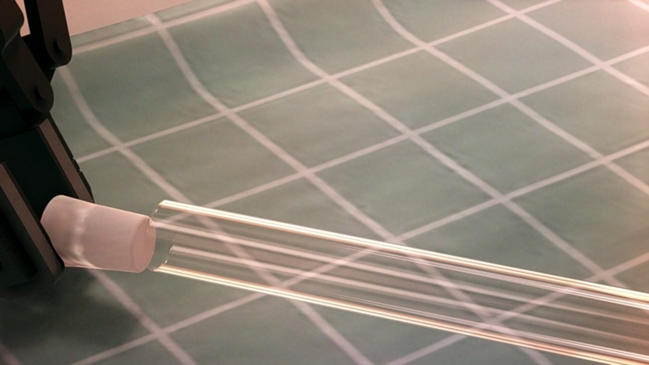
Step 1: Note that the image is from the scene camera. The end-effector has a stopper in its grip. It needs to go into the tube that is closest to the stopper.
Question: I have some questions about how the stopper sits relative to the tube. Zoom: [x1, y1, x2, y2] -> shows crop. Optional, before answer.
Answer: [0, 150, 200, 350]
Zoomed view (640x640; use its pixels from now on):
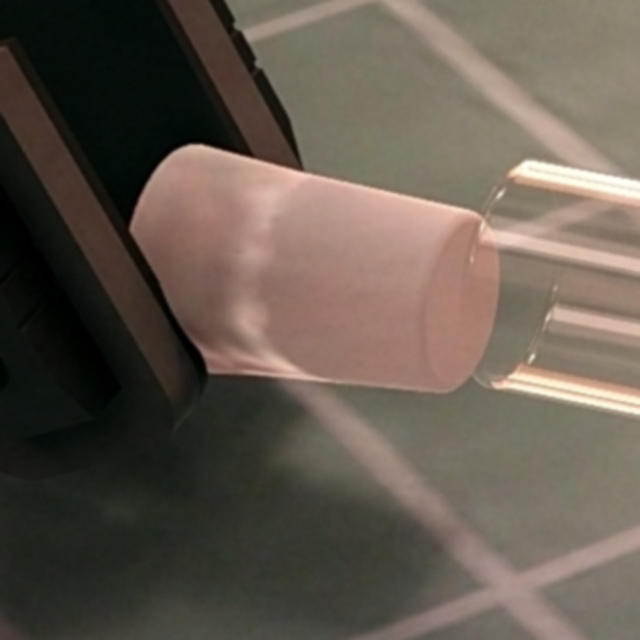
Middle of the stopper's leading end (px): (462, 302)
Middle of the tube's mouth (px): (509, 272)
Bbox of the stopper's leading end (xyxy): [421, 211, 502, 394]
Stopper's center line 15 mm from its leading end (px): (306, 277)
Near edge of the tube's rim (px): (467, 263)
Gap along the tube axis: 7.0 mm
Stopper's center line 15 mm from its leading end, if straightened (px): (306, 271)
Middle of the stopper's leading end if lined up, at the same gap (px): (435, 257)
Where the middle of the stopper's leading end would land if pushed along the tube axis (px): (536, 317)
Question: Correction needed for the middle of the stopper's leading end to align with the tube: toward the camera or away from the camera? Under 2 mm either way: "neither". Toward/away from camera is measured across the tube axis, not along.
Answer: Toward
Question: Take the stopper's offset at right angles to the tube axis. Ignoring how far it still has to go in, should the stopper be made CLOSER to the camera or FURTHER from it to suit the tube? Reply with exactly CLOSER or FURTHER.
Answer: CLOSER
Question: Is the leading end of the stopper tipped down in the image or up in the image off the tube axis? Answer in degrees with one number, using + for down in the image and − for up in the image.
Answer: -2
